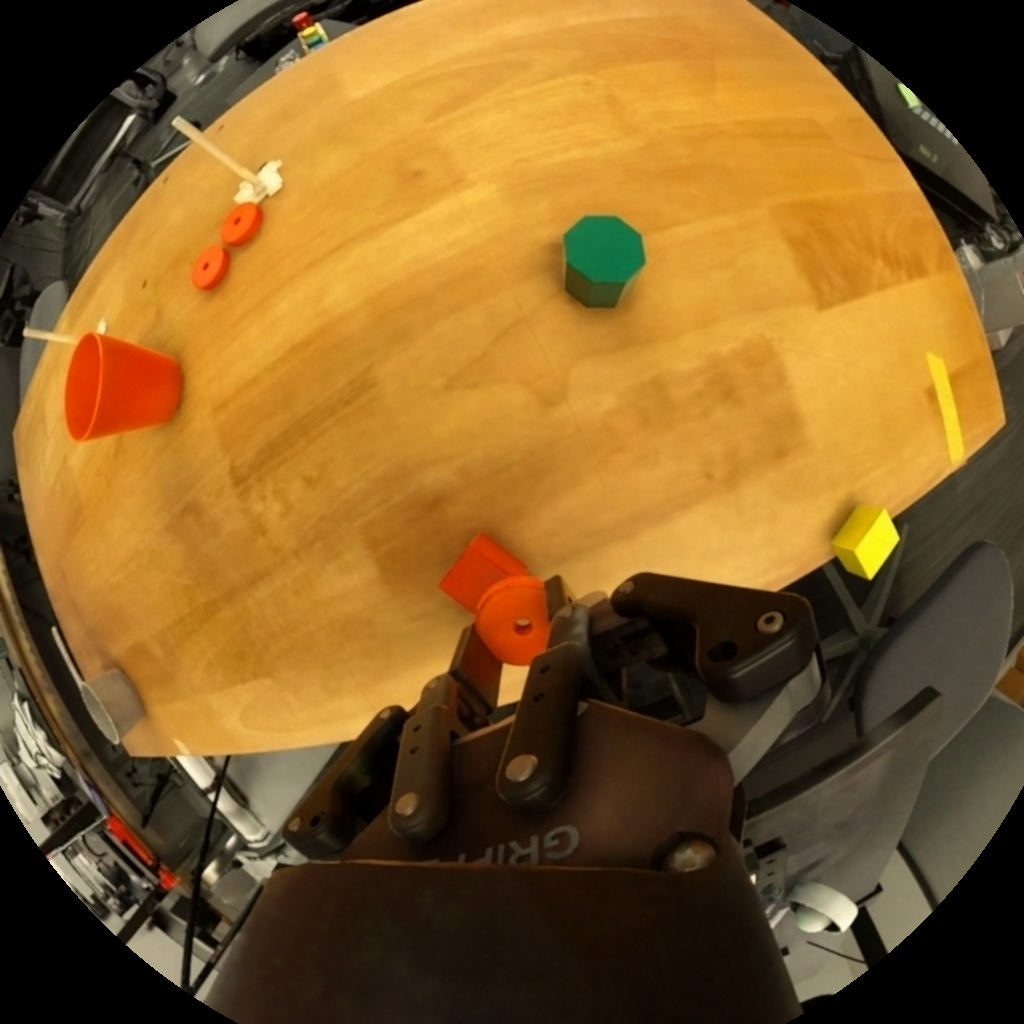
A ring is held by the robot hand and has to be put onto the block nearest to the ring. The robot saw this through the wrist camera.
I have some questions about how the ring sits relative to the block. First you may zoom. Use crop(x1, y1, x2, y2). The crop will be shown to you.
crop(420, 430, 750, 760)
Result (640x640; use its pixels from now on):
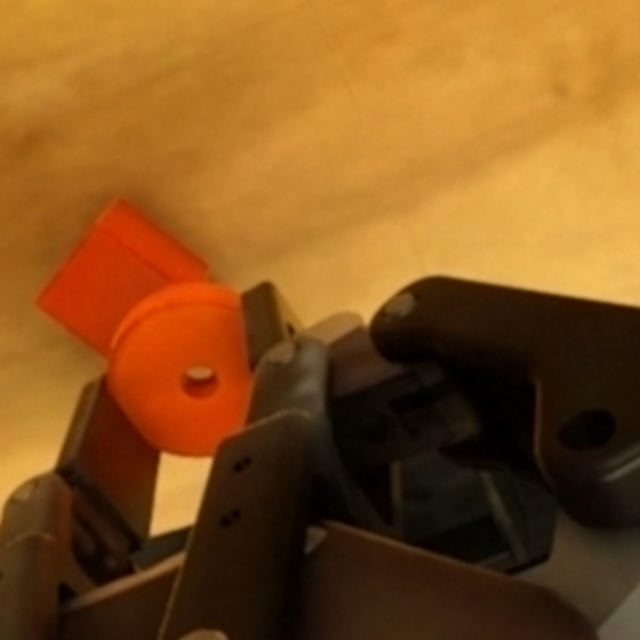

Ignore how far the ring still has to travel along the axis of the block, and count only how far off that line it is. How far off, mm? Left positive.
-22.1 mm

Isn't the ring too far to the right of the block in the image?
Yes

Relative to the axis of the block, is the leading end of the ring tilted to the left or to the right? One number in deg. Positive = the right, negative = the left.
-4
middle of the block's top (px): (115, 304)
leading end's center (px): (197, 362)
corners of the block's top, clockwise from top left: (95, 221), (203, 303), (134, 382), (31, 304)
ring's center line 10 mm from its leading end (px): (197, 384)
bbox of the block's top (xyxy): [31, 221, 203, 382]
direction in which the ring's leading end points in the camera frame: [0.03, -0.18, 0.98]
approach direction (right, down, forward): [0.10, -0.17, 0.98]
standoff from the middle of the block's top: 26.3 mm
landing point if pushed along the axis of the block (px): (206, 318)
